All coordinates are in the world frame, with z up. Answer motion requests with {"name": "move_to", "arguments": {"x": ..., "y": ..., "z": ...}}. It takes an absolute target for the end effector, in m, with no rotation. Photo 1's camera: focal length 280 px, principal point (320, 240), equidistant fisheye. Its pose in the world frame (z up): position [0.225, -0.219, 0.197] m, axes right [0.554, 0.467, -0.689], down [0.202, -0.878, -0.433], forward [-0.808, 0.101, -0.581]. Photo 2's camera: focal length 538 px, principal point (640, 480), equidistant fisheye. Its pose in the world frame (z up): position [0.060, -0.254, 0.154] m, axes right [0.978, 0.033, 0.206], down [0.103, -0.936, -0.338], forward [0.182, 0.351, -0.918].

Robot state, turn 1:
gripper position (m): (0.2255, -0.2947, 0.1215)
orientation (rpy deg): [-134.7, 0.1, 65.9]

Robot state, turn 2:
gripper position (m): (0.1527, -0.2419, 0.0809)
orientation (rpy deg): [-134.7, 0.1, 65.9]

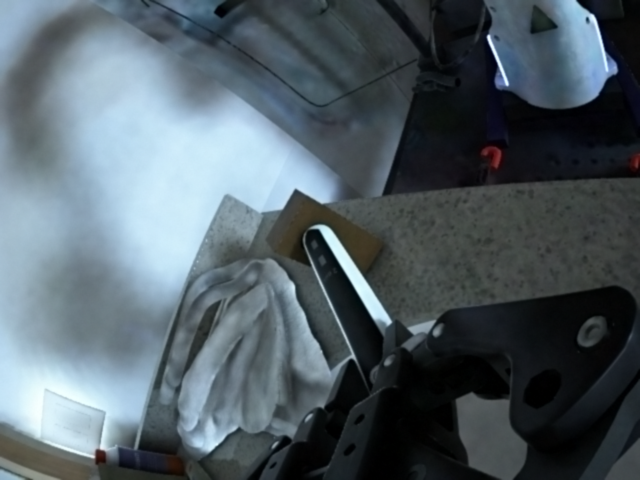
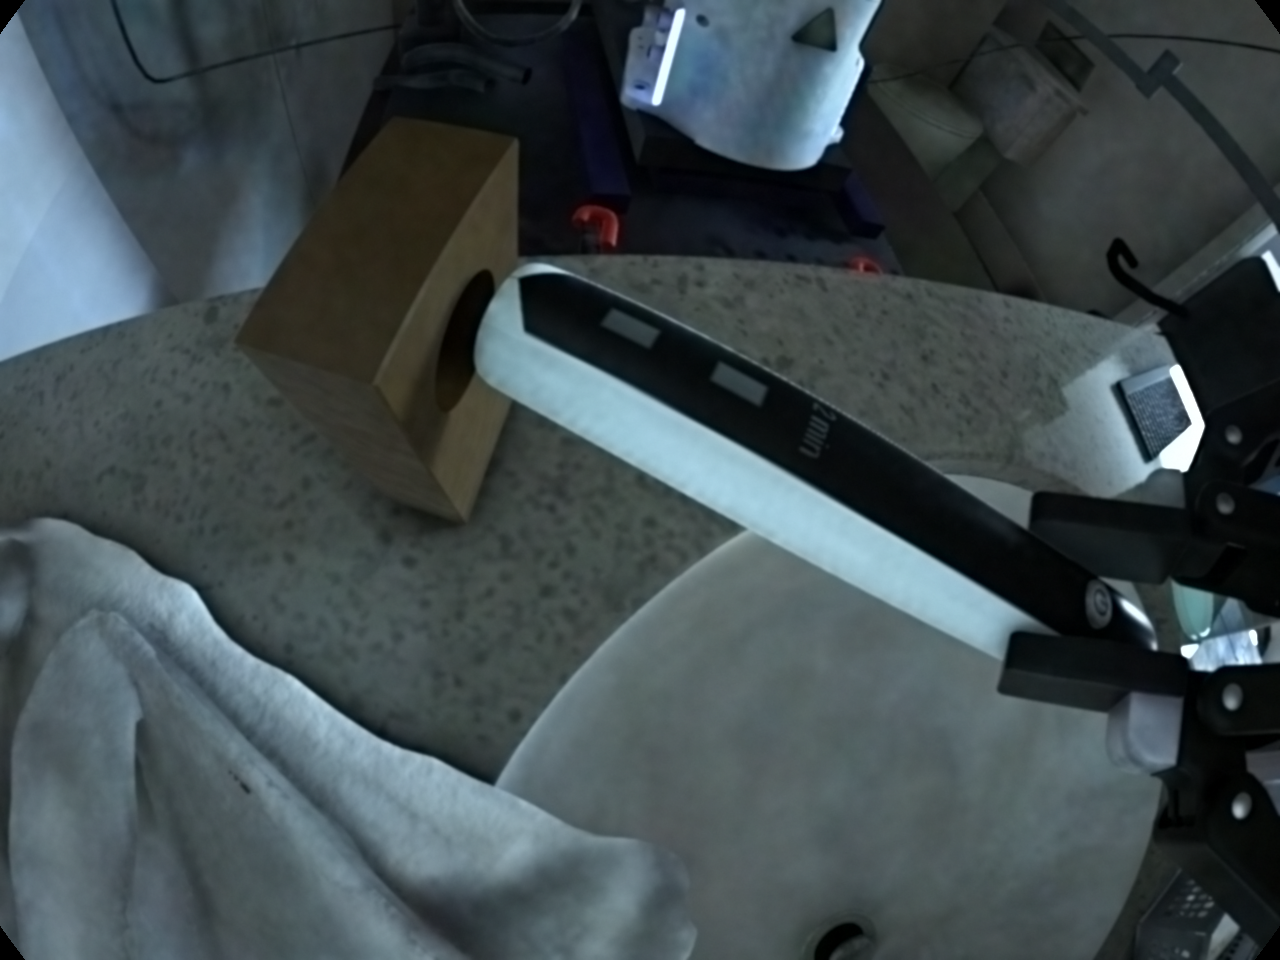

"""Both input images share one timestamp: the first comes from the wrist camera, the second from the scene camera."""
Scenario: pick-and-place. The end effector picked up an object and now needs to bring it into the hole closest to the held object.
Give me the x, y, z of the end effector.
(0.1527, -0.2419, 0.0809)
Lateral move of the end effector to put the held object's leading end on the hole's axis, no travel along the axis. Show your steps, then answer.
Now at (0.1527, -0.2419, 0.0809)
Move by (-0.0006, -0.0029, -0.0061)
x: 0.1527 - 0.0006 = 0.1521
y: -0.2419 - 0.0029 = -0.2448
z: 0.0809 - 0.0061 = 0.0748
So: {"name": "move_to", "arguments": {"x": 0.1521, "y": -0.2448, "z": 0.0748}}
